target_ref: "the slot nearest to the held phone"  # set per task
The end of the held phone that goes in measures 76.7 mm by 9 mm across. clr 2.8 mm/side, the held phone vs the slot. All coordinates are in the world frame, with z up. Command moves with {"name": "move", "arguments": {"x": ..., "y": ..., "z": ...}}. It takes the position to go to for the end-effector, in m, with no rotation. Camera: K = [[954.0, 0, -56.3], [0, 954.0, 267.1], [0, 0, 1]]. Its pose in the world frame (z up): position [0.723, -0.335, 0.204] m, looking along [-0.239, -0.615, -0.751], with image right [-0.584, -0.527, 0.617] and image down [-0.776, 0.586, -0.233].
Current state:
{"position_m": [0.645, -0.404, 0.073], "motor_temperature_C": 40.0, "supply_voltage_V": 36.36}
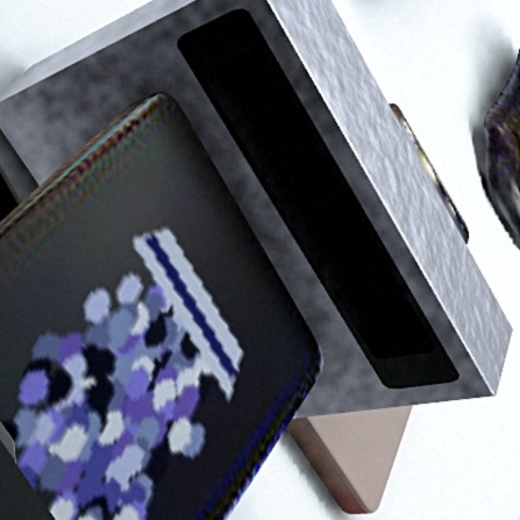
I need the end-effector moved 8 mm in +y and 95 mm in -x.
{"name": "move", "arguments": {"x": 0.550, "y": -0.396, "z": 0.073}}
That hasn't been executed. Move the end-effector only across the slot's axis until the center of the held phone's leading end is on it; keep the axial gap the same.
{"name": "move", "arguments": {"x": 0.639, "y": -0.404, "z": 0.089}}
